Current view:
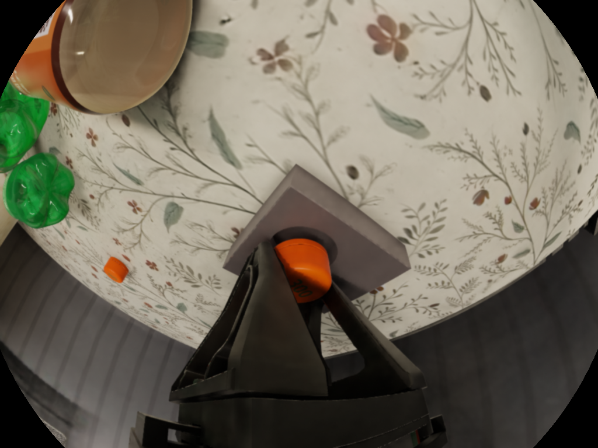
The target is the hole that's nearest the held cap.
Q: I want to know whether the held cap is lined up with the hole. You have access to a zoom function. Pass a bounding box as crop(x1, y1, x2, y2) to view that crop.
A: crop(230, 170, 370, 310)
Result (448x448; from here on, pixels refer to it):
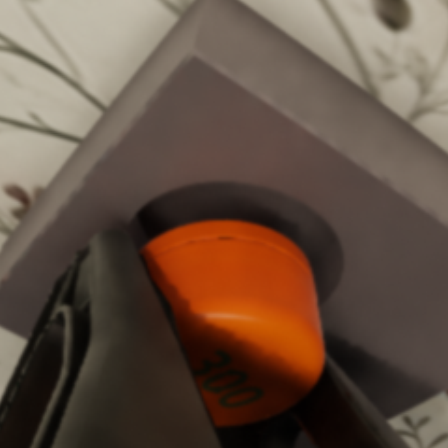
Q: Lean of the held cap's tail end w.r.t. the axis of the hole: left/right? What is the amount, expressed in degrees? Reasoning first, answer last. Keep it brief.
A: Leading end at [218, 288]
10 mm back along its center line: [221, 337]
If it were straight, that would be at [211, 340]
The difference has a component of 10.0 px right
At about 6.66 px/mm, that's 10.0 / 6.66 = 1.5 mm
Its tail end leans asin(1.5 / 10) = 9° that way, so its leading end points left
Answer: Right, 9°
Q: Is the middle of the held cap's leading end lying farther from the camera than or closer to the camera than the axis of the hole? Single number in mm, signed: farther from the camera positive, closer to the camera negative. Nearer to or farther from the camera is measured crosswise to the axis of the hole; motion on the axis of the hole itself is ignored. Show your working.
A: Leading end at [218, 288], hole at [232, 263]
Gap along the axis ≈ 5.0 mm
Pushed straight in, it lands at [221, 265]
Its miss has a component of 3.8 px farther from the camera
Scale that way ≈ 3.94 px/mm
Offset = 3.8 / 3.94 = 1.0 mm
Answer: +1.0
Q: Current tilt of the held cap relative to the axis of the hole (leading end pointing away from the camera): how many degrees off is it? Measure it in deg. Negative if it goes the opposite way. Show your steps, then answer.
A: Leading end at [218, 288]
10 mm back along its center line: [221, 337]
If it were straight, that would be at [211, 340]
The difference has a component of 2.9 px closer to the camera
At about 3.71 px/mm, that's 2.9 / 3.71 = 0.8 mm
Its tail end leans asin(0.8 / 10) = 5° that way, so its leading end points farther from the camera
Answer: +5
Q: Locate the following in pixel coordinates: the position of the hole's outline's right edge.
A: [341, 276]
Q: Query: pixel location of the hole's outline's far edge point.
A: [223, 326]
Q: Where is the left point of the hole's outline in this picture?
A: [123, 248]
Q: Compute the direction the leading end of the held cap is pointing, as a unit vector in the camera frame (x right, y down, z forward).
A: [-0.05, -0.62, 0.78]
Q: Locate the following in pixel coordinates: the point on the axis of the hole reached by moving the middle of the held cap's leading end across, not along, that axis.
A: [229, 286]
